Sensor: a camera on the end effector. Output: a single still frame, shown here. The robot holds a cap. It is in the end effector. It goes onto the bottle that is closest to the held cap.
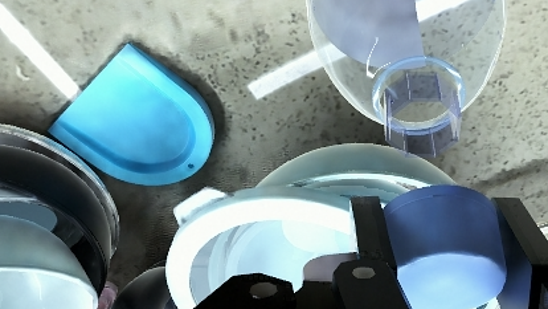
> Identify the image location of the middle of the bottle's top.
[423, 128]
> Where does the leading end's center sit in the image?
[436, 222]
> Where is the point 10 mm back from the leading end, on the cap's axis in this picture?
[440, 255]
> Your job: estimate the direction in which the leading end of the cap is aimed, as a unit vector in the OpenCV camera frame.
[-0.02, -0.77, 0.63]
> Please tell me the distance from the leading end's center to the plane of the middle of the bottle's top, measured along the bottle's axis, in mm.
47.7 mm
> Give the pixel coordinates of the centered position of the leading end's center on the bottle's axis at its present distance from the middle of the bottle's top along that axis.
[439, 240]
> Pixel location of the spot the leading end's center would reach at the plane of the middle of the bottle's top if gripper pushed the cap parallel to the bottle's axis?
[420, 111]
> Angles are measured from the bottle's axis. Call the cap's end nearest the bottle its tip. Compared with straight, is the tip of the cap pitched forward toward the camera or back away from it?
The tip is pitched forward toward the camera.
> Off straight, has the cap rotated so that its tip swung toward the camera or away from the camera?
Toward the camera
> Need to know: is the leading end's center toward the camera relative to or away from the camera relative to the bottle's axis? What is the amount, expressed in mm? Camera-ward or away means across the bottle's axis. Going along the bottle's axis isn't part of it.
toward, 6.7 mm
